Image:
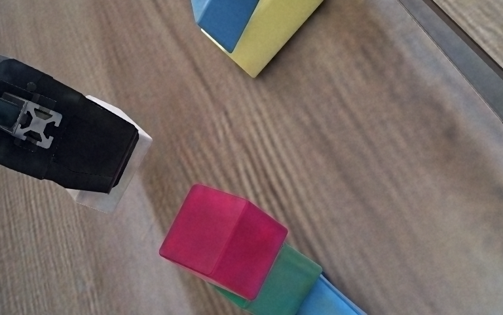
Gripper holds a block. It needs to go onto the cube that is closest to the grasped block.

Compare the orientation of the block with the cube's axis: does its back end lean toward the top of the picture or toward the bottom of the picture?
Down
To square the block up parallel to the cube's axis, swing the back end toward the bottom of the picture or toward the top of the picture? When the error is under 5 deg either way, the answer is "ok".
Up
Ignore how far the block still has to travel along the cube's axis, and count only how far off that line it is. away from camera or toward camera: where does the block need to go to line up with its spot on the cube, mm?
toward camera, 17 mm
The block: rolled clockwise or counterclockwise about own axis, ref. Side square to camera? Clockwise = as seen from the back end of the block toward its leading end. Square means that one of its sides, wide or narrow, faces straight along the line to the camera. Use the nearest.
Clockwise
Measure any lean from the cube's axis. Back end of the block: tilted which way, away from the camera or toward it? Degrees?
Away from the camera, 8°
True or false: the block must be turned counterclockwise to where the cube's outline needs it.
True
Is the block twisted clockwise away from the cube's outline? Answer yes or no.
Yes
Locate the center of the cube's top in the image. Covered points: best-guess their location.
(200, 227)
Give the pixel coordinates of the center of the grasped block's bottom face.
(117, 160)
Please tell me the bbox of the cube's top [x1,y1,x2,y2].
[155, 180, 247, 278]
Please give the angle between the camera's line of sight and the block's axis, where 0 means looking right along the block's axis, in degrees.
61
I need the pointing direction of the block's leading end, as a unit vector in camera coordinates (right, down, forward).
[0.72, 0.33, 0.61]
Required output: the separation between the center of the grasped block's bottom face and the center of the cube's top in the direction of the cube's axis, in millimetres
34
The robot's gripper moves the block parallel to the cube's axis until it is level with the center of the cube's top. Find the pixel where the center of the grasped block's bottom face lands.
(179, 199)
